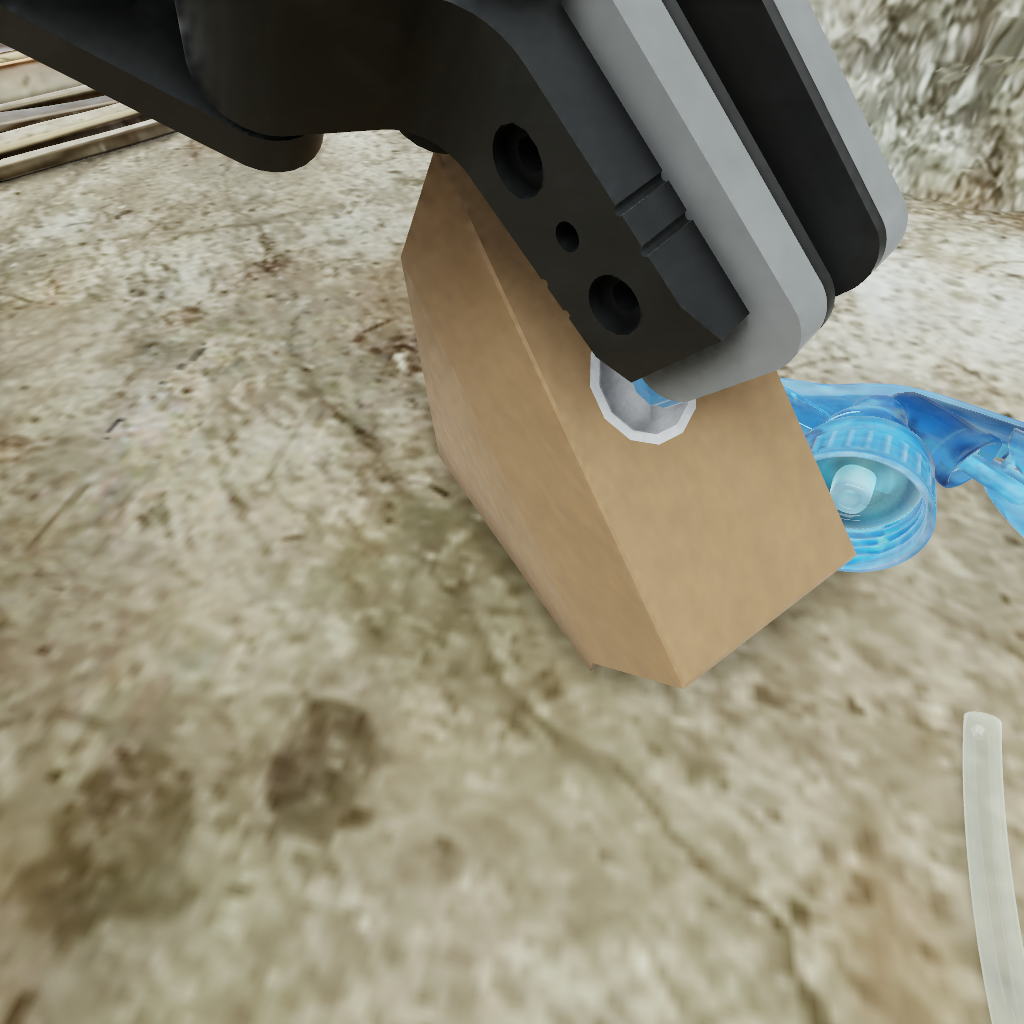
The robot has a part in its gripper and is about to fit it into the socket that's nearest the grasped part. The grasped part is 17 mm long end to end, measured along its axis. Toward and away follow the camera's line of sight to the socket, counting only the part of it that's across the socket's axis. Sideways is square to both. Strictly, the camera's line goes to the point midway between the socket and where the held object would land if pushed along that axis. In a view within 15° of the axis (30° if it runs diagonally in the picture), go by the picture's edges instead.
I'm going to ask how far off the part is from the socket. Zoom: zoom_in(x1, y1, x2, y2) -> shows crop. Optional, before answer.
zoom_in(560, 260, 780, 480)
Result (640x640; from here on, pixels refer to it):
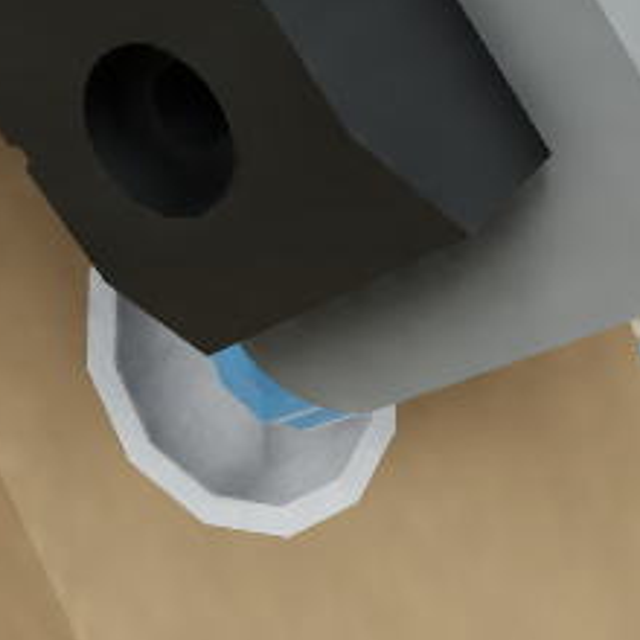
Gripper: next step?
Tilt the part's rear end 4.5° toward the top of the picture, pivoting on its leading end. Then guide it straight in.
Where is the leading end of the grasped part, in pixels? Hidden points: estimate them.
(283, 327)
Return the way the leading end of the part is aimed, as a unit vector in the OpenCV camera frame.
[-0.40, 0.05, 0.91]
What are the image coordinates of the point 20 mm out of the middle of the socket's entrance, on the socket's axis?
(525, 194)
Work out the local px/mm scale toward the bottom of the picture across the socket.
18.2
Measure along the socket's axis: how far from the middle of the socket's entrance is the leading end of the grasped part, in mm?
3.3 mm
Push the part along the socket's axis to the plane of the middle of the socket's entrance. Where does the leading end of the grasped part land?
(246, 348)
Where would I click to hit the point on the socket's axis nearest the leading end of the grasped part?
(285, 331)
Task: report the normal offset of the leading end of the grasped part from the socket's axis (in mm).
0.3 mm
